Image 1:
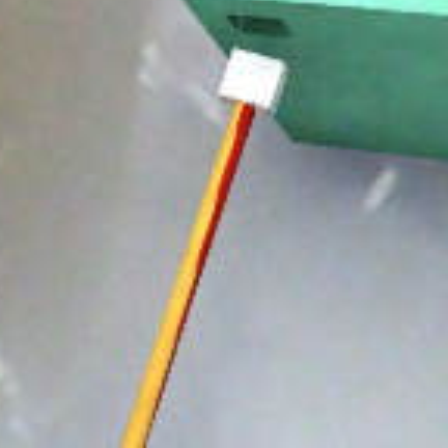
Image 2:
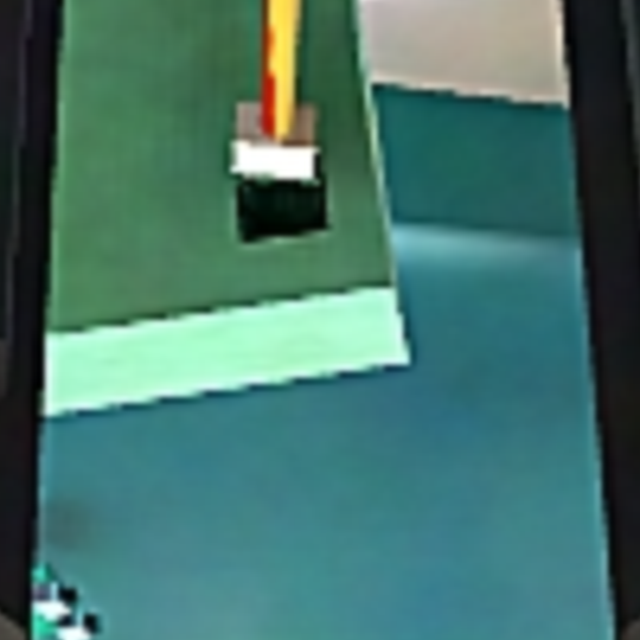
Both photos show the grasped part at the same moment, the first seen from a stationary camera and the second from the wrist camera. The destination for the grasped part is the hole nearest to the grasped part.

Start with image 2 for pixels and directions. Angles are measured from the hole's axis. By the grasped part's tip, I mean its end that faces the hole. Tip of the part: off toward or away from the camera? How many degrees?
Away, 3°
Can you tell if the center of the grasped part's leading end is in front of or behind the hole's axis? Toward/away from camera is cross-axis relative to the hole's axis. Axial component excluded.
Behind
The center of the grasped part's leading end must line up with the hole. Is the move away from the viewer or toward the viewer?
Toward
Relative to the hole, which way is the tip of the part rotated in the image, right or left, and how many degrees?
Left, 6 degrees
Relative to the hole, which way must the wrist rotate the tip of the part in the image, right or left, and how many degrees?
Right, 6 degrees
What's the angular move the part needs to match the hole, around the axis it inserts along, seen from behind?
10 degrees counterclockwise
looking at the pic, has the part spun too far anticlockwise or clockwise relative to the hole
clockwise
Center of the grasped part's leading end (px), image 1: [262, 59]
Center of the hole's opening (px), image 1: [259, 26]
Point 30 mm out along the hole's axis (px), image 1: [189, 325]
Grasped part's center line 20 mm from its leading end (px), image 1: [195, 245]
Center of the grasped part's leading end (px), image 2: [274, 152]
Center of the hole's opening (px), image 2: [281, 204]
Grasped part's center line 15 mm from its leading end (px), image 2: [277, 79]
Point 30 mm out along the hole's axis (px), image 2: [234, 49]
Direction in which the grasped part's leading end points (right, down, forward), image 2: [-0.01, 0.51, 0.86]
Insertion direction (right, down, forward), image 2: [0.10, 0.52, 0.85]
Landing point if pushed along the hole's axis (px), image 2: [278, 163]
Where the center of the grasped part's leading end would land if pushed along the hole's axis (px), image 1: [266, 37]
